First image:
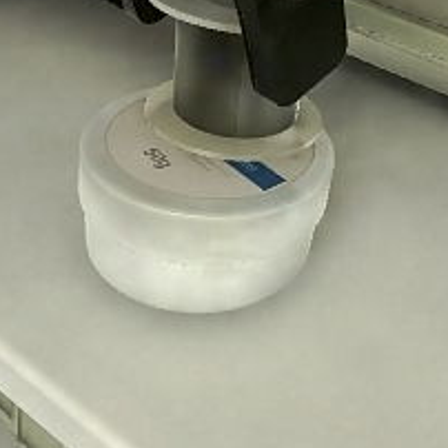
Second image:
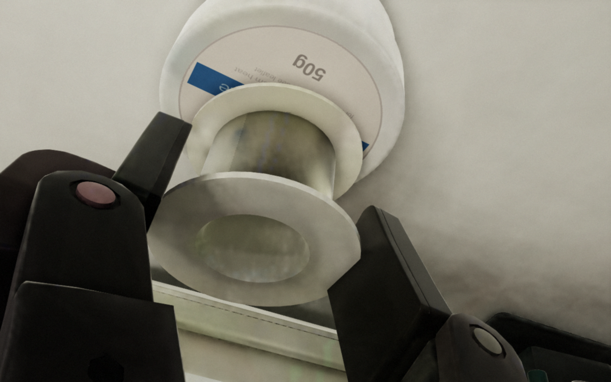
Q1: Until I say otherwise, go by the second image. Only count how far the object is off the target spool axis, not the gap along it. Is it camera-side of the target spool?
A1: No.

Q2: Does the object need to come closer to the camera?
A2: Yes.
